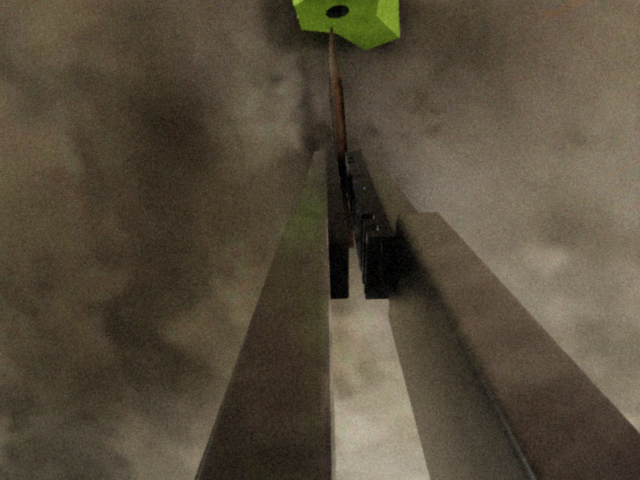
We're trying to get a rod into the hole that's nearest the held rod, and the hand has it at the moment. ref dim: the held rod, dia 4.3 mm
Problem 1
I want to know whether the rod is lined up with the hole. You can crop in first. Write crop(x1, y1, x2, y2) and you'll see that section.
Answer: crop(210, 0, 400, 190)
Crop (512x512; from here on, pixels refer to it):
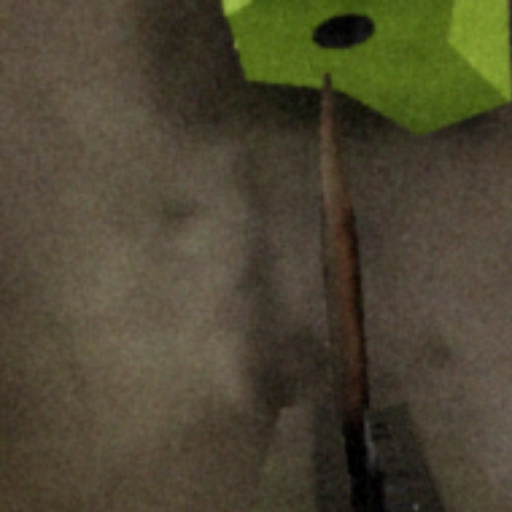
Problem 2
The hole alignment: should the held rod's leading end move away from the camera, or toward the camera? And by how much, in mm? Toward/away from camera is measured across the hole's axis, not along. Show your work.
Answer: Leading end at (326, 75), hole at (343, 32)
Gap along the axis ≈ 2.8 mm
Pushed straight in, it lands at (324, 45)
Its miss has a component of 9.8 px away from the camera
Scale that way ≈ 5.13 px/mm
Offset = 9.8 / 5.13 = 1.9 mm
Answer: toward, 1.9 mm
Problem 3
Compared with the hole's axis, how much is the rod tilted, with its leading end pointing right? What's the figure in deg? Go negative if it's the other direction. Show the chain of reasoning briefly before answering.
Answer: Leading end at (326, 75)
30 mm back along its center line: (348, 368)
If it were straight, that would be at (351, 368)
The difference has a component of 2.4 px left
At about 8.76 px/mm, that's 2.4 / 8.76 = 0.3 mm
Its rear end leans asin(0.3 / 30) = 1° that way, so its leading end points right
Answer: +1
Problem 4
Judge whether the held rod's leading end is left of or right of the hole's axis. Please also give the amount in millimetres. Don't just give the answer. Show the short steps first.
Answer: Leading end at (326, 75), hole at (343, 32)
Gap along the axis ≈ 2.8 mm
Pushed straight in, it lands at (324, 45)
Its miss has a component of 20.5 px left
Scale that way ≈ 9.62 px/mm
Offset = 20.5 / 9.62 = 2.1 mm
Answer: left, 2.1 mm
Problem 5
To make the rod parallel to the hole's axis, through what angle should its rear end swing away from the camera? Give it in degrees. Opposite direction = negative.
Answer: +1
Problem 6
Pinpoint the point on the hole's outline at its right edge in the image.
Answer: (371, 27)
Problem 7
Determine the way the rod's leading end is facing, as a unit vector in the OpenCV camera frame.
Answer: [-0.09, -0.98, -0.20]
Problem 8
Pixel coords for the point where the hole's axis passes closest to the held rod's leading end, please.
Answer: (345, 62)
